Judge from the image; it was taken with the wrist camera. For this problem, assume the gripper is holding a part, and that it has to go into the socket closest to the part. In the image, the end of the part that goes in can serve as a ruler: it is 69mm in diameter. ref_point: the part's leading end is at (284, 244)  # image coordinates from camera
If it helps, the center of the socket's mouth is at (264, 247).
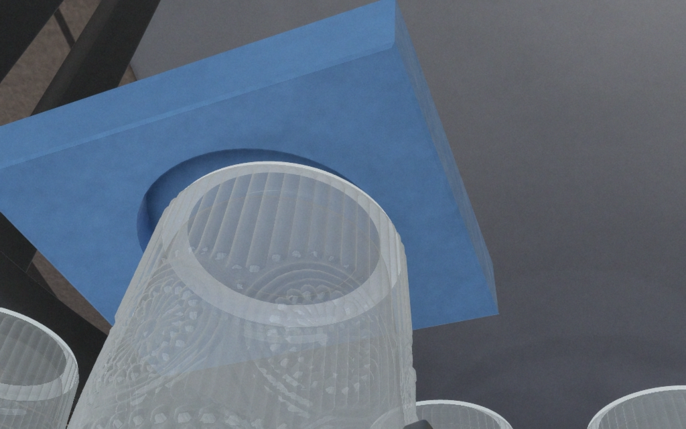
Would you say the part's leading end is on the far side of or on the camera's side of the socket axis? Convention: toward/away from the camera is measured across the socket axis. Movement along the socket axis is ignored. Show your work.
Leading end at (284, 244), socket at (264, 247)
Gap along the axis ≈ 4.1 mm
Pushed straight in, it lands at (285, 234)
Its miss has a component of 17.0 px towards the camera
Scale that way ≈ 2.38 px/mm
Offset = 17.0 / 2.38 = 7.1 mm
So: camera's side

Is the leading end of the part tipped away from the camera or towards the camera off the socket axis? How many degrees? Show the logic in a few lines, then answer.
If it were straight, the part would be seen about 47° from end-on
It's seen about 48° from end-on
Its rear end leans 48 - 47 = 1° away from the camera, so its leading end points towards the camera
So: towards, 1°

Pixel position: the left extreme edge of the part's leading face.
(170, 224)

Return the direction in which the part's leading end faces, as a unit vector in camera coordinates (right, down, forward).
[0.07, -0.70, 0.71]

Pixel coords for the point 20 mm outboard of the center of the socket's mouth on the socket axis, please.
(254, 301)

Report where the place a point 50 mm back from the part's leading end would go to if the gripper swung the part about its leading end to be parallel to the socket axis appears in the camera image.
(258, 403)

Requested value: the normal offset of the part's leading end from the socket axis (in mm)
8.9 mm
